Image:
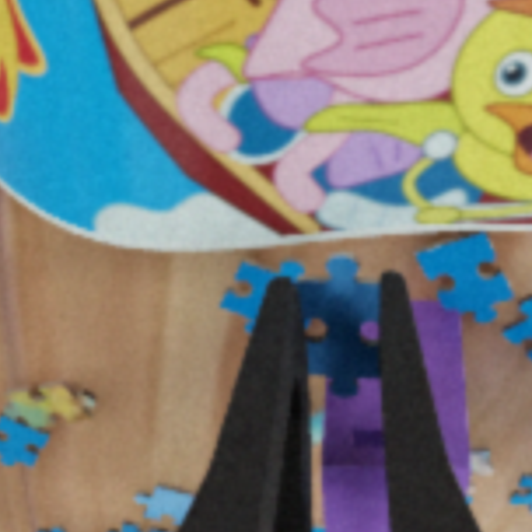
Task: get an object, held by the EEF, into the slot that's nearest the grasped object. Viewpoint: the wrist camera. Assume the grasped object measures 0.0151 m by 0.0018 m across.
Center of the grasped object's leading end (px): (344, 394)
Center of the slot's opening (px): (396, 438)
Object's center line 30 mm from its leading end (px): (342, 254)
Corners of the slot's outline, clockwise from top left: (351, 428), (441, 430), (442, 447), (350, 445)
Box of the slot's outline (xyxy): [350, 428, 442, 447]
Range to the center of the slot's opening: 15.7 cm
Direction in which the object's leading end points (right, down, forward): [-0.07, 0.80, 0.60]
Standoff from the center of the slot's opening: 12.1 mm
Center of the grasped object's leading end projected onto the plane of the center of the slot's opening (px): (345, 433)
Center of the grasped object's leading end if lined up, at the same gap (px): (399, 399)
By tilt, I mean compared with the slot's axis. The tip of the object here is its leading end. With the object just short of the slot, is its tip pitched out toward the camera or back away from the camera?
Out toward the camera
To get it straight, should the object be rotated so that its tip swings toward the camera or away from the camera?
Away from the camera
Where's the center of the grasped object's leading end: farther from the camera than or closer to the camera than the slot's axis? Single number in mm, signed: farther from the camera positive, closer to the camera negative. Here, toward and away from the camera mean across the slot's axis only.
0.8
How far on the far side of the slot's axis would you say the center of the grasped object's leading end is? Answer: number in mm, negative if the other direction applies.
0.8
